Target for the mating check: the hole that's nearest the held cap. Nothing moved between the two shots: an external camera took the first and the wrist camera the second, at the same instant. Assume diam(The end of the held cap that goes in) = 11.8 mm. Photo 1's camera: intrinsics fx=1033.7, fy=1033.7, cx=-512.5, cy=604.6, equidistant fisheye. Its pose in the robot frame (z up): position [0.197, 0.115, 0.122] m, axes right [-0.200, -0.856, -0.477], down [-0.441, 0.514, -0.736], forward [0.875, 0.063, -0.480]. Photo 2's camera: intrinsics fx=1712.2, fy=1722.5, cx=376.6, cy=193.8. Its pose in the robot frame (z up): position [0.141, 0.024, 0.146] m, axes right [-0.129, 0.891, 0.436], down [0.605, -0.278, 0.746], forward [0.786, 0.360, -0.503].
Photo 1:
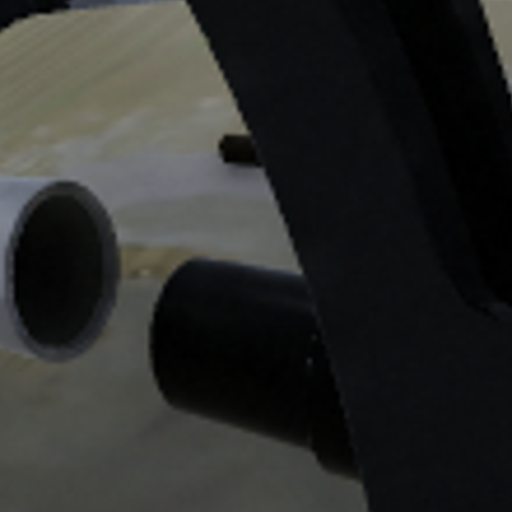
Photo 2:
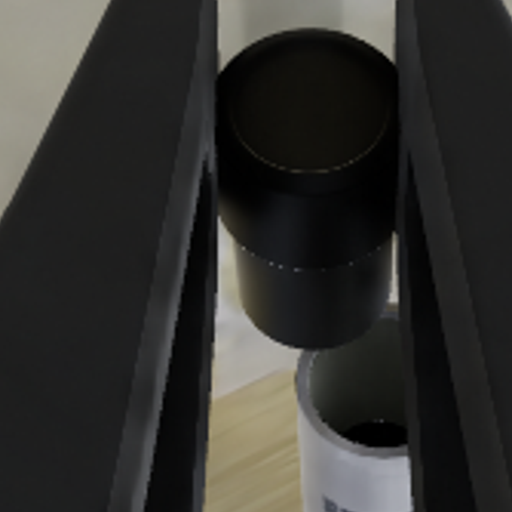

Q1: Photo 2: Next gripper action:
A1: Move the held cap 5.3 mm right and 3.4 mm to the near side. Then push it straight in.
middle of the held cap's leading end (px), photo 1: (190, 335)
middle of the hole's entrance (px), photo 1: (66, 272)
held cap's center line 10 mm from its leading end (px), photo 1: (301, 360)
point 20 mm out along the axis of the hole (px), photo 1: (288, 321)
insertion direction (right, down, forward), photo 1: [-0.31, -0.37, 0.88]
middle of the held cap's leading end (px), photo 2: (314, 285)
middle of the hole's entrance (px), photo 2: (383, 377)
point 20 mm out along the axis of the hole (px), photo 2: (387, 242)
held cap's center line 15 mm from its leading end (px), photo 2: (311, 179)
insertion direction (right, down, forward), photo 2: [-0.01, 0.56, 0.83]
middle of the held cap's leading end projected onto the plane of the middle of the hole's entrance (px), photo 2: (317, 340)
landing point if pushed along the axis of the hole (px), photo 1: (106, 314)
